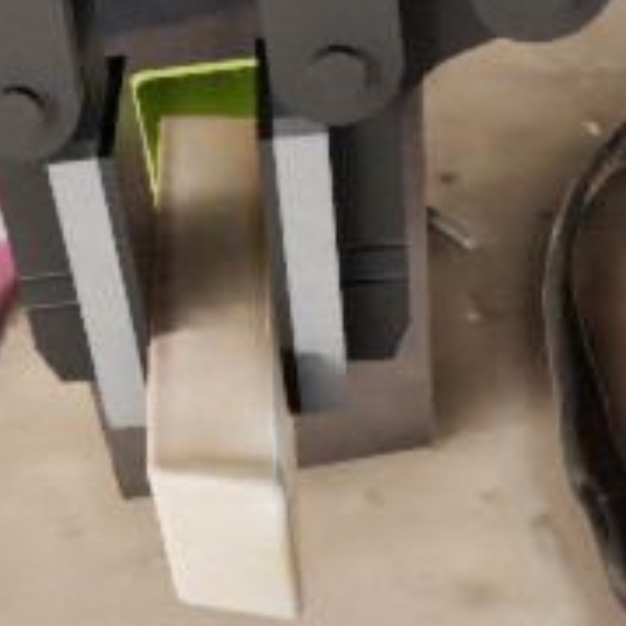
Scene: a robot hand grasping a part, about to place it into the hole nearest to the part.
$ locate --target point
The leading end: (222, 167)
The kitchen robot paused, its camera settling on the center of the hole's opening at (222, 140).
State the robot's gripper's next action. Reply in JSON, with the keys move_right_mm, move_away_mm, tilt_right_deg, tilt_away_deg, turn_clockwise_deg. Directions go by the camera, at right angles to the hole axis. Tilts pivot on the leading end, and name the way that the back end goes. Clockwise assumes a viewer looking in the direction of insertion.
{"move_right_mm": 0.9, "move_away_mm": -1.9, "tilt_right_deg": 8, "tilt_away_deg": 10, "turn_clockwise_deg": 0}
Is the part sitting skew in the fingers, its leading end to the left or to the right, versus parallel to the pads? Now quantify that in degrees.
0°
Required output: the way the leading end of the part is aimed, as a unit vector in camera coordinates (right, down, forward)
[0.16, -0.62, 0.77]
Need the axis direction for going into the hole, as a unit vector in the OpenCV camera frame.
[-0.04, -0.72, 0.69]
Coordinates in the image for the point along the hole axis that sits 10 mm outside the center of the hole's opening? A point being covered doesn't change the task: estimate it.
(235, 191)
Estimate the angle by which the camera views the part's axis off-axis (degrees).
35
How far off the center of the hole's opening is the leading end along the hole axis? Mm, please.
3 mm
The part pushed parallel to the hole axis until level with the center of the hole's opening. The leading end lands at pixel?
(218, 151)
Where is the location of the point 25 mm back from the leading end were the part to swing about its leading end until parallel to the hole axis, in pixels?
(256, 306)
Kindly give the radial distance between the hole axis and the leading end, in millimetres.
2
